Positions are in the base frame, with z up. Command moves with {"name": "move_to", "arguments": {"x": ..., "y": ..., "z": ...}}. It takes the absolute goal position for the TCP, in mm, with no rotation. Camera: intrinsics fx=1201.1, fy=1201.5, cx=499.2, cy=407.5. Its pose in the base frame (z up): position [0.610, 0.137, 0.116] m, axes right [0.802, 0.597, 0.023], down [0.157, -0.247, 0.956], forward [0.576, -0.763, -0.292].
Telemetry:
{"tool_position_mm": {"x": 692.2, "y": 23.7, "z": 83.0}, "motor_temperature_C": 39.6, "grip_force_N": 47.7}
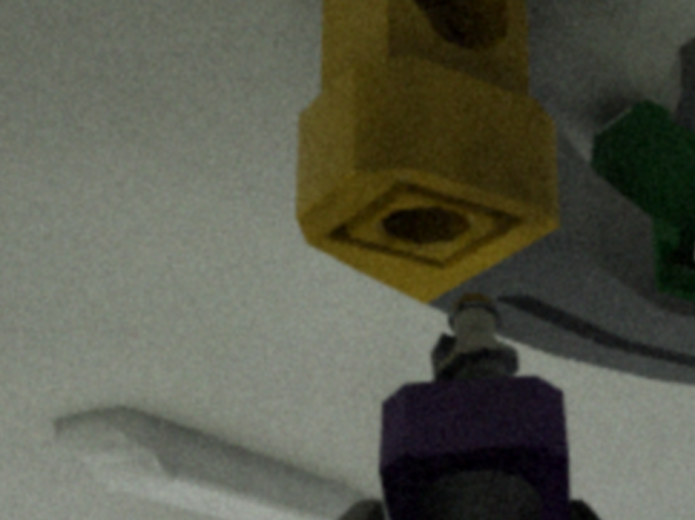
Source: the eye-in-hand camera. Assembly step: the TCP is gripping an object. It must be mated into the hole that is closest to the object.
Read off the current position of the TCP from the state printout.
{"x": 692.2, "y": 23.7, "z": 83.0}
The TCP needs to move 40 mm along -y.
{"name": "move_to", "arguments": {"x": 692.2, "y": -16.3, "z": 83.0}}
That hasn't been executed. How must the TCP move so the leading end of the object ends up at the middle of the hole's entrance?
{"name": "move_to", "arguments": {"x": 687.4, "y": 19.6, "z": 71.5}}
